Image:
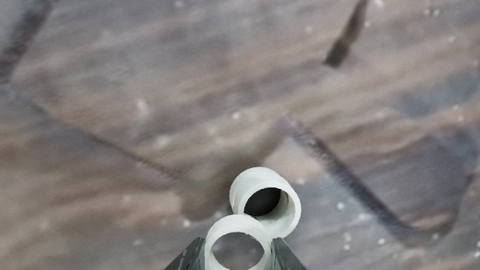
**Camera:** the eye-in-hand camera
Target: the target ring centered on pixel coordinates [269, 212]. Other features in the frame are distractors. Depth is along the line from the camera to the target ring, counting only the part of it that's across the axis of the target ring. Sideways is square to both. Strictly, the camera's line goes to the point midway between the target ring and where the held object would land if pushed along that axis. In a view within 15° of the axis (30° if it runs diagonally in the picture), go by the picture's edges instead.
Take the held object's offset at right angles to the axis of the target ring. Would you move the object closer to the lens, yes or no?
Yes
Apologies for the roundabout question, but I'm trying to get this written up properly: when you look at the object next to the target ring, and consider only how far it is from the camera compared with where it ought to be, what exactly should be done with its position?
Move it closer to the camera
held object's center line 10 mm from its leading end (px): (237, 258)
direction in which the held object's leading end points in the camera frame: [0.03, -0.16, 0.99]
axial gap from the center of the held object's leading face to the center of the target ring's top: 3.2 mm
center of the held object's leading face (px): (238, 245)
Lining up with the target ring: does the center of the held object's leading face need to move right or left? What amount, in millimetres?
right, 13.4 mm
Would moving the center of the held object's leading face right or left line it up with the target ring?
right
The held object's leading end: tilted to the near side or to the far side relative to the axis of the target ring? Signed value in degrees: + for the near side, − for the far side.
-7
